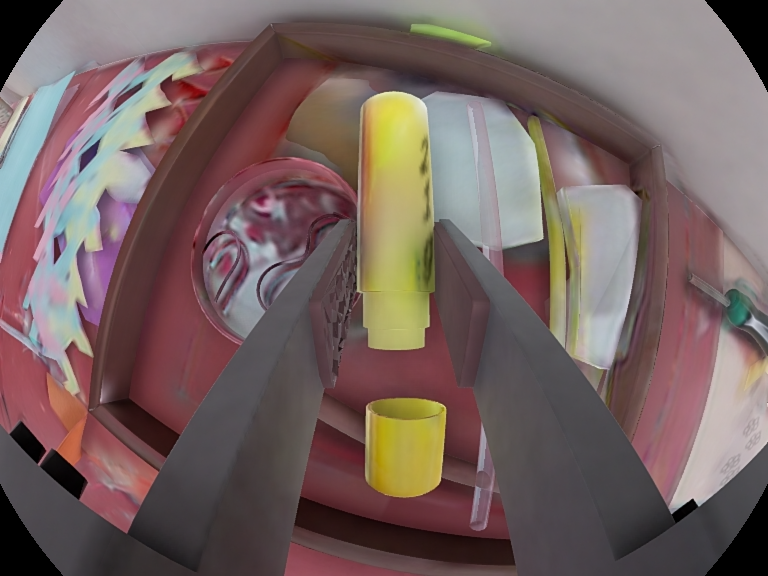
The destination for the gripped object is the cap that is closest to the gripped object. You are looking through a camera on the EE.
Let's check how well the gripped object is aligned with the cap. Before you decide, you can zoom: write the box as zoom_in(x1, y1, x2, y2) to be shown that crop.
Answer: zoom_in(210, 80, 620, 490)
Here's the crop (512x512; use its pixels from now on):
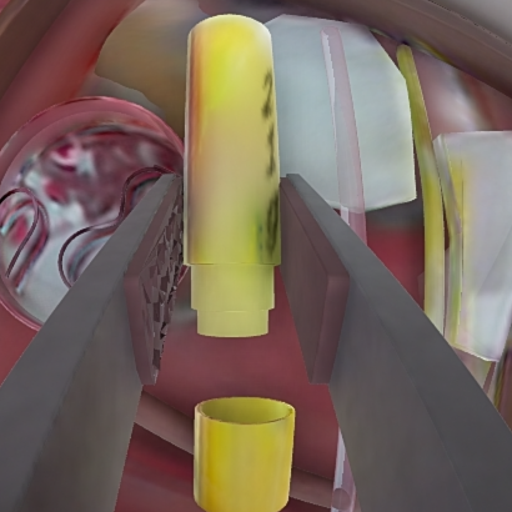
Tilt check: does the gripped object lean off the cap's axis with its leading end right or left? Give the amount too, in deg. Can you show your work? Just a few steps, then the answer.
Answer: Leading end at (232, 332)
50 mm back along its center line: (231, 135)
If it were straight, that would be at (235, 138)
The difference has a component of 4.4 px left
At about 3.82 px/mm, that's 4.4 / 3.82 = 1.2 mm
Its back end leans asin(1.2 / 50) = 1° that way, so its leading end points right
Answer: right, 1°
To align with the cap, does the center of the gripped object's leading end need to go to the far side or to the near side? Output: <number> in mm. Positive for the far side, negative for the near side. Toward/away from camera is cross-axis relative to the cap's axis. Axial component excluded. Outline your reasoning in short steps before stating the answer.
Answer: Leading end at (232, 332), cap at (245, 409)
Gap along the axis ≈ 18.8 mm
Pushed straight in, it lands at (230, 405)
Its miss has a component of 3.4 px to the far side
Scale that way ≈ 1.15 px/mm
Offset = 3.4 / 1.15 = 3.0 mm
Answer: -3.0
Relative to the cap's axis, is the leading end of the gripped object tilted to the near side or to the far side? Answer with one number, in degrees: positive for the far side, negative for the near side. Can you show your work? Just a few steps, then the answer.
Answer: If it were straight, the gripped object would be seen about 85° from end-on
It's seen about 82° from end-on
Its back end leans 85 - 82 = 3° to the near side, so its leading end points to the far side
Answer: 3
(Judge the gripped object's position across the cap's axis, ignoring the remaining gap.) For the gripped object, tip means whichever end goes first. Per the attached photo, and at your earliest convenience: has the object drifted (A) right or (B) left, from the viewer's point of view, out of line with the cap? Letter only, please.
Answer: B
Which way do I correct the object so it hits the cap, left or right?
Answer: right
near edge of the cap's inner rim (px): (245, 423)
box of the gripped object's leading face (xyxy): [197, 327, 267, 337]
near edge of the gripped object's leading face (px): (231, 337)
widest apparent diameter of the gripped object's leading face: 70 px
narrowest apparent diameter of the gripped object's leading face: 9 px
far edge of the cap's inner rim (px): (244, 398)
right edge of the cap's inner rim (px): (289, 409)
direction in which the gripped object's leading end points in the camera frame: [0.00, 1.00, -0.06]
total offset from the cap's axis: 4.6 mm
